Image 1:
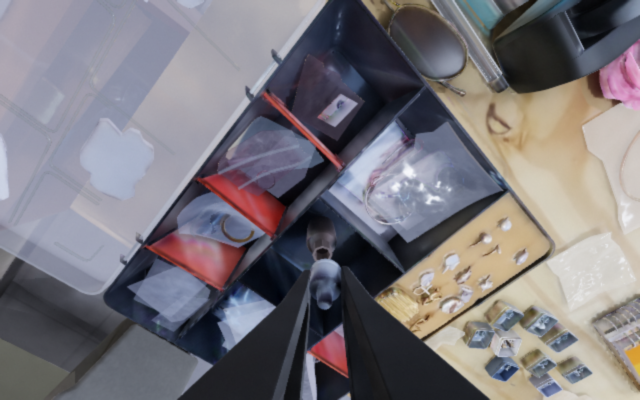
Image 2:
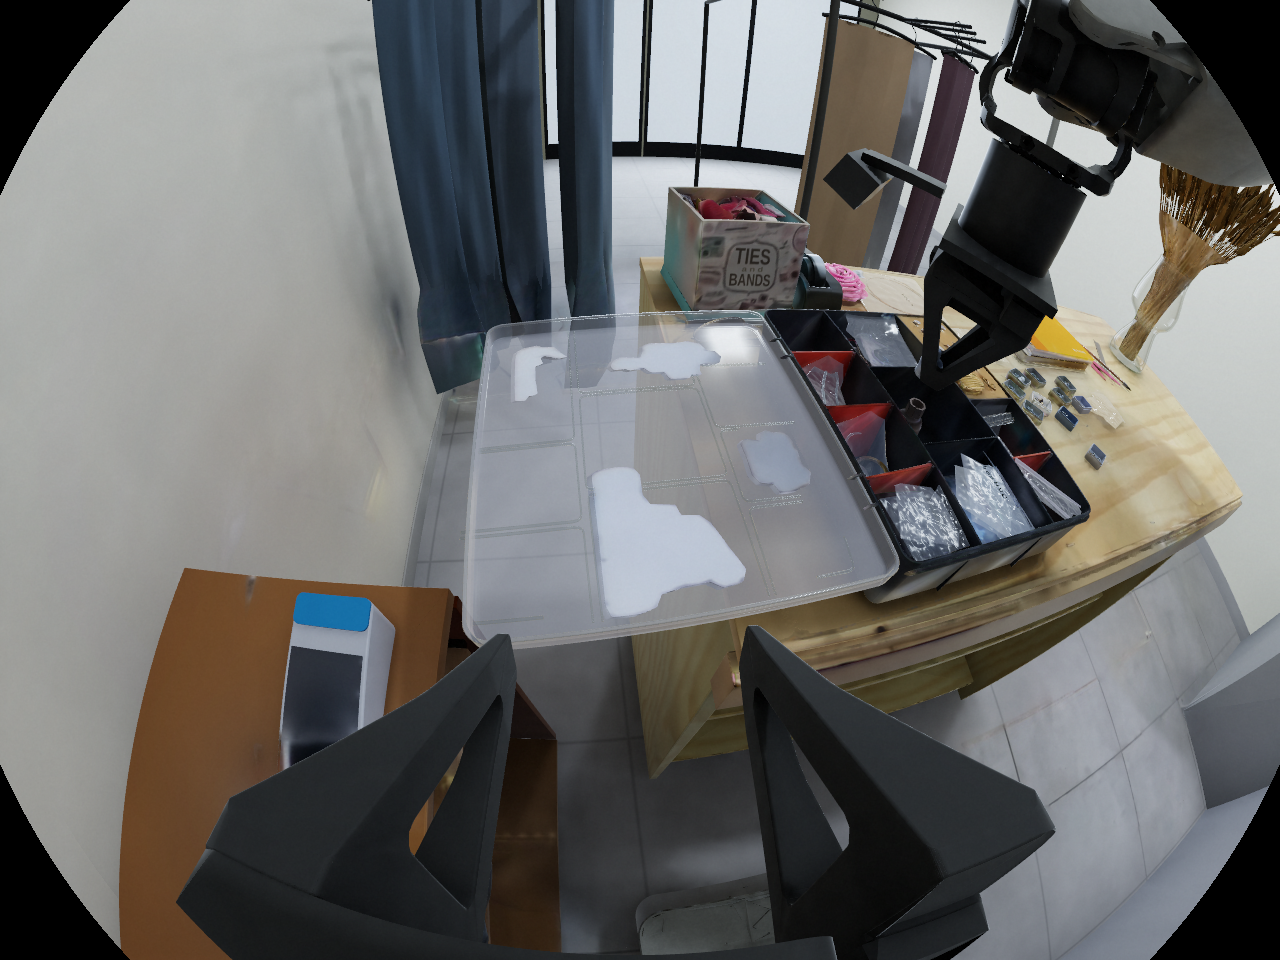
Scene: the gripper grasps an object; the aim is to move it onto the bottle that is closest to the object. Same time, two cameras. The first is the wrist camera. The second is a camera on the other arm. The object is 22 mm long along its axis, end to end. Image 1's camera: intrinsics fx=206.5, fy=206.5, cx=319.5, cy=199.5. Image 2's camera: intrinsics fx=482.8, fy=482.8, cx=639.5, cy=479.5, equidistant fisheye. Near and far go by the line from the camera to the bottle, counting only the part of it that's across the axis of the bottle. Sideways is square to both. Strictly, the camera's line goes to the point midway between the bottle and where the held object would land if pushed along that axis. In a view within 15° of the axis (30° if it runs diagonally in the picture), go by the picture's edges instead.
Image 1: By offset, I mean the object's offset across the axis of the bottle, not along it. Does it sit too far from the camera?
No.
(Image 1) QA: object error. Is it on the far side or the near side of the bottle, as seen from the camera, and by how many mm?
Near side, 3.8 mm
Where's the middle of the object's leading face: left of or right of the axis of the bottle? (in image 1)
Right
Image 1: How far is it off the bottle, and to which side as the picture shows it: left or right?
1.8 mm to the right
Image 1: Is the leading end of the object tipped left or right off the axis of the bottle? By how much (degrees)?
Right, 4 degrees
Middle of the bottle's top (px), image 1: (322, 254)
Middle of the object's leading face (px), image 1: (326, 272)
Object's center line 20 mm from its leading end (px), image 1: (325, 301)
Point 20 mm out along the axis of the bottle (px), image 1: (322, 275)
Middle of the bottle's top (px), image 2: (917, 403)
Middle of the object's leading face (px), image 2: (925, 375)
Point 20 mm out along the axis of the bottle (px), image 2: (929, 381)
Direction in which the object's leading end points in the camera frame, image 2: [0.02, 0.60, 0.80]
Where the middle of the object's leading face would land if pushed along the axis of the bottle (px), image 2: (913, 400)
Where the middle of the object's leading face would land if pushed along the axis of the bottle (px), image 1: (324, 249)
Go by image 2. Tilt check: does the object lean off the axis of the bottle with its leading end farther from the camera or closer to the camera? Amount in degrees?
Farther, 4 degrees
